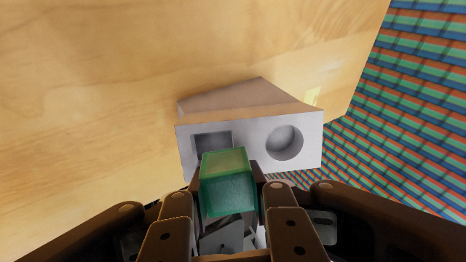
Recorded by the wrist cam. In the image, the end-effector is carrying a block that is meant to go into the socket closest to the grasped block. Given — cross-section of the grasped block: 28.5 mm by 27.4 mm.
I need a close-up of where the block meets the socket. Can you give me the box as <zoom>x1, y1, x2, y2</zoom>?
<zoom>150, 90, 280, 220</zoom>
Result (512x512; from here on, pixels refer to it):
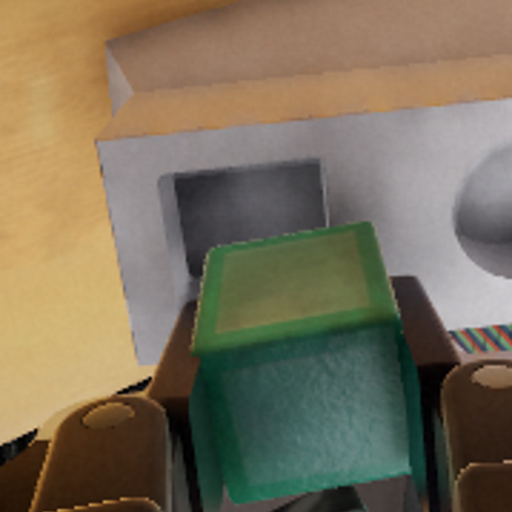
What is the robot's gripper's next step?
Tilt the block's rear end 5° toward the viewer, pivoting on its leading end. Twist it 4° clockwise, as seen from its rear end. Shift the block 9.6 mm to the left and 6.6 mm toward the viewer. Then guide it straight in.
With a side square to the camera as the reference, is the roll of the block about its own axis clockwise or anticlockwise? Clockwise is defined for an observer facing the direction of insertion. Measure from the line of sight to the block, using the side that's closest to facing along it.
Anticlockwise
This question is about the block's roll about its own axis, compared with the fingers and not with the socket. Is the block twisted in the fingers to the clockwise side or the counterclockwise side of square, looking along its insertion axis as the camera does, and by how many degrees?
the counterclockwise side, 5 degrees
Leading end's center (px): (303, 300)
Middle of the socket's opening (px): (249, 240)
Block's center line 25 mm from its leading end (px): (309, 397)
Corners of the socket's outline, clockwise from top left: (155, 174), (322, 157), (336, 301), (179, 319)
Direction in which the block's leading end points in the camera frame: [-0.07, -0.37, 0.93]
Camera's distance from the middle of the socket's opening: 13.9 cm
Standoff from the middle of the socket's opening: 11.2 mm
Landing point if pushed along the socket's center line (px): (300, 272)
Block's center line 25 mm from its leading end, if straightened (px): (309, 384)
